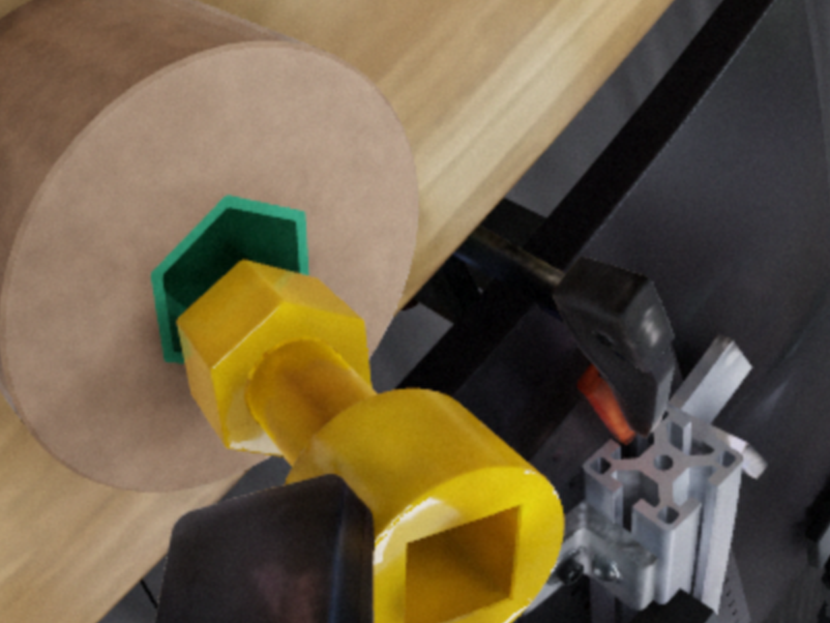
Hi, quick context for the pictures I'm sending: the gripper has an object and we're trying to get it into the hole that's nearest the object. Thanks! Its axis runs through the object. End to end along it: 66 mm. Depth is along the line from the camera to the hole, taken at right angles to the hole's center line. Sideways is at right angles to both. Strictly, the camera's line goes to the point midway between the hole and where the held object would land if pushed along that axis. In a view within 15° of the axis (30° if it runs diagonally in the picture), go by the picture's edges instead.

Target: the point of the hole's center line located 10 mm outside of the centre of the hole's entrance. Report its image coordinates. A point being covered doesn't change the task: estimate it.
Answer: (269, 312)
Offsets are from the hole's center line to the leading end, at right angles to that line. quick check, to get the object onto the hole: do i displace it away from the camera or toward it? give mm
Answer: toward the camera, 4.0 mm
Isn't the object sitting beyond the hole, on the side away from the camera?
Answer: Yes
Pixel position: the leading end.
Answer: (254, 336)
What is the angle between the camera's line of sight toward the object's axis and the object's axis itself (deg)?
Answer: 33
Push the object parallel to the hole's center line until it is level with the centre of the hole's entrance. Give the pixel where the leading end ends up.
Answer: (231, 318)
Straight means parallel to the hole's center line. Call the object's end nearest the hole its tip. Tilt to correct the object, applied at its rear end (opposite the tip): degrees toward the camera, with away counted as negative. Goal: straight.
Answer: -14°
